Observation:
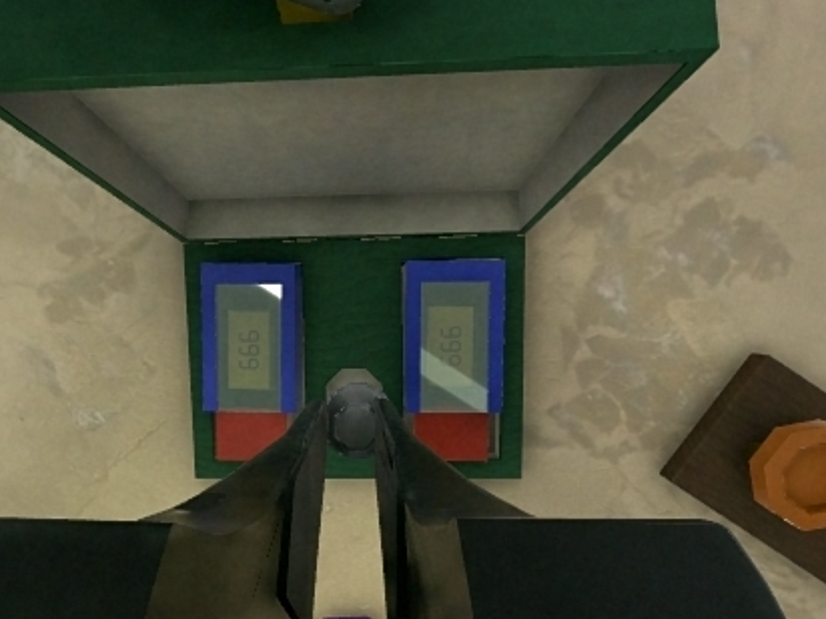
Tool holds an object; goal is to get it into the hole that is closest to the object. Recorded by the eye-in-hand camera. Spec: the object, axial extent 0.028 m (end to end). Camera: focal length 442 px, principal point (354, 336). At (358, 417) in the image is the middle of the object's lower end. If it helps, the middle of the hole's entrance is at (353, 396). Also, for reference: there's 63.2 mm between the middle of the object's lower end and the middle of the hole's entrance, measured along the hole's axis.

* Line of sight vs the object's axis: 7 degrees
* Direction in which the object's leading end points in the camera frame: [0.03, 0.07, 1.00]
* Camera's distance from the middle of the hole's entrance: 23.0 cm
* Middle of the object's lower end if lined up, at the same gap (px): (345, 434)
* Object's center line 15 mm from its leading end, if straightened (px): (357, 429)
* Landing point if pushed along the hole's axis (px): (363, 384)

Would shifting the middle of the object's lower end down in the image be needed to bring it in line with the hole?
Yes

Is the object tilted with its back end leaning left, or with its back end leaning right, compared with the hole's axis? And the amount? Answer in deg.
1 degree right

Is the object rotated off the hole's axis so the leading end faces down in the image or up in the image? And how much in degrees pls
9 degrees down
